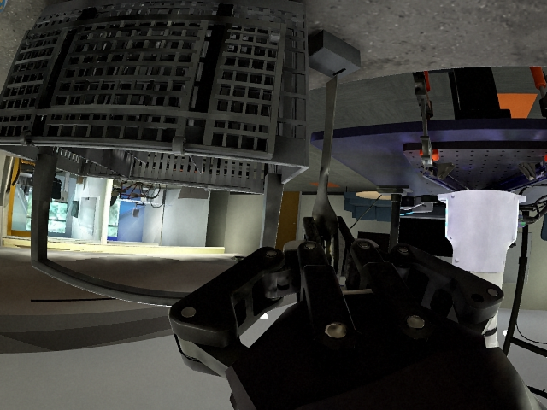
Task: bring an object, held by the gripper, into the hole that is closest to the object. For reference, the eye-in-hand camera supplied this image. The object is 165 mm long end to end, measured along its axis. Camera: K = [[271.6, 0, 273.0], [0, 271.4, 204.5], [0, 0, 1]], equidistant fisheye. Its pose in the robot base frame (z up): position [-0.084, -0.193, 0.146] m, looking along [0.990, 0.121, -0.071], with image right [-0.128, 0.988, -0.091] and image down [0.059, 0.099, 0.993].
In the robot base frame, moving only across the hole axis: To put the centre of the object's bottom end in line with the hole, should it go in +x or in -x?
-x
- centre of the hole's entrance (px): [339, 72]
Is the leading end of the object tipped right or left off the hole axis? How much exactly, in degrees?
left, 1°
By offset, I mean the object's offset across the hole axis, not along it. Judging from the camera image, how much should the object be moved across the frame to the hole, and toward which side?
6.0 mm toward the right
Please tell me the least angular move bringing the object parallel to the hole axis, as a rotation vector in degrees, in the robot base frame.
[-5, 17, 0]
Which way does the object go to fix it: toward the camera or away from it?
Toward the camera, 6.0 mm.
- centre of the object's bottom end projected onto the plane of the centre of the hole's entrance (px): [332, 75]
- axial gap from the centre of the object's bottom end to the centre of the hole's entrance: 3.9 mm
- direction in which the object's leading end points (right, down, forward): [0.14, -0.92, 0.37]
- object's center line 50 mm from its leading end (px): [331, 123]
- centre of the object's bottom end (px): [332, 79]
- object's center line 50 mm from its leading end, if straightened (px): [330, 133]
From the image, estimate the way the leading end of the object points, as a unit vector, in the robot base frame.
[0.30, 0.09, -0.95]
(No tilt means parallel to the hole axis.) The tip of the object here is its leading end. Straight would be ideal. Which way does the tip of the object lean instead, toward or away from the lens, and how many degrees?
Away from the lens, 18°
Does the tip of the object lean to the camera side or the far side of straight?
It leans to the far side, by 18°.
